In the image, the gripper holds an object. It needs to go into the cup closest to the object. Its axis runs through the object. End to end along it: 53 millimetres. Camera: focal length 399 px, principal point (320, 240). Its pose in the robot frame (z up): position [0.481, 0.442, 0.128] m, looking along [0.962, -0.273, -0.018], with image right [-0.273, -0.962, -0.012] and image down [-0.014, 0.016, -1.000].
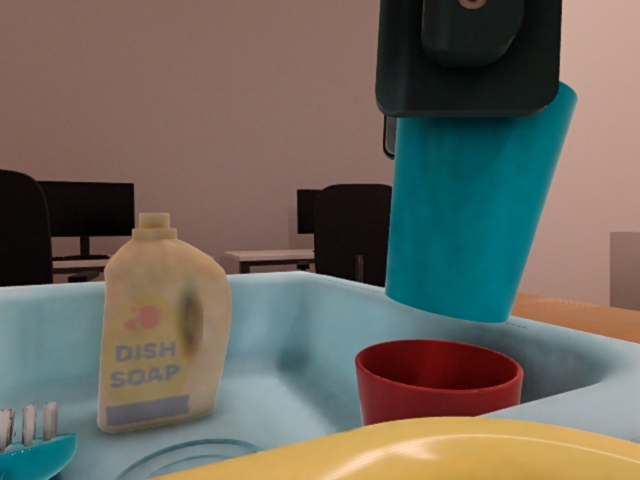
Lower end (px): (443, 305)
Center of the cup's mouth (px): (434, 360)
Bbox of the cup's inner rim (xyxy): [359, 340, 515, 389]
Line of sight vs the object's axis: 81°
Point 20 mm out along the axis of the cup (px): (433, 284)
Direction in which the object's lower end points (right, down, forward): [-0.16, 0.98, 0.05]
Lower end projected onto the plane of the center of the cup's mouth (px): (444, 360)

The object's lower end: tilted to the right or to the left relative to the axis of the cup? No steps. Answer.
Left

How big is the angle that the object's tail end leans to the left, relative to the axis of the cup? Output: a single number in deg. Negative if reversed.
-10

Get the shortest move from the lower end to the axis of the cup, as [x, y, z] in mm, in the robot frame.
[1.2, 2.2, 0.0]

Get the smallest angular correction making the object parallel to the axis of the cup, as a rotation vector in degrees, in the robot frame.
[-9, 5, 0]

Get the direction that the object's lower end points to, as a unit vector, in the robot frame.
[0.08, 0.16, -0.98]
